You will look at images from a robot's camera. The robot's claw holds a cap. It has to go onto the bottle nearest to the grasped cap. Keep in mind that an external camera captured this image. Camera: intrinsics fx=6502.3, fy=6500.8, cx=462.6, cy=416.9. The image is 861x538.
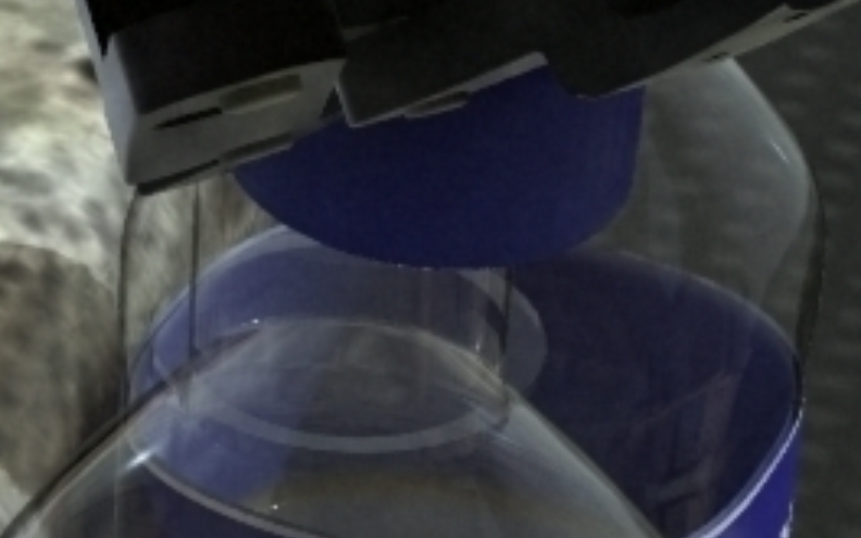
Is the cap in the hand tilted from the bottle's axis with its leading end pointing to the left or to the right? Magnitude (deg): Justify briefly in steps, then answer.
Leading end at (428,155)
10 mm back along its center line: (441,44)
If it were straight, that would be at (436,39)
The difference has a component of 5.3 px to the right
At about 13.39 px/mm, that's 5.3 / 13.39 = 0.4 mm
Its upper end leans asin(0.4 / 10) = 2° that way, so its leading end points to the left
So: Left, 2°

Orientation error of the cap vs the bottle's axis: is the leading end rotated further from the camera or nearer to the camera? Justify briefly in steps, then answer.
If it were straight, the cap would be seen about 60° from end-on
It's seen about 56° from end-on
Its upper end leans 60 - 56 = 4° nearer to the camera, so its leading end points further from the camera
So: Further

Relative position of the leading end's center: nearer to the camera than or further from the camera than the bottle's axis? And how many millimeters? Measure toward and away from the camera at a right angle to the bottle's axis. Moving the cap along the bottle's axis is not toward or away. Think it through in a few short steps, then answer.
Leading end at (428,155), bottle at (357,183)
Gap along the axis ≈ 11.2 mm
Pushed straight on, it lands at (419,282)
Its miss has a component of 94.8 px nearer to the camera
Scale that way ≈ 6.51 px/mm
Offset = 94.8 / 6.51 = 14.6 mm
So: Nearer, 14.6 mm

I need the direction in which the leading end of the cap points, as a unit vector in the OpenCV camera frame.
[-0.10, 0.80, 0.58]

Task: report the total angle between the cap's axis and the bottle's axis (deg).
5°
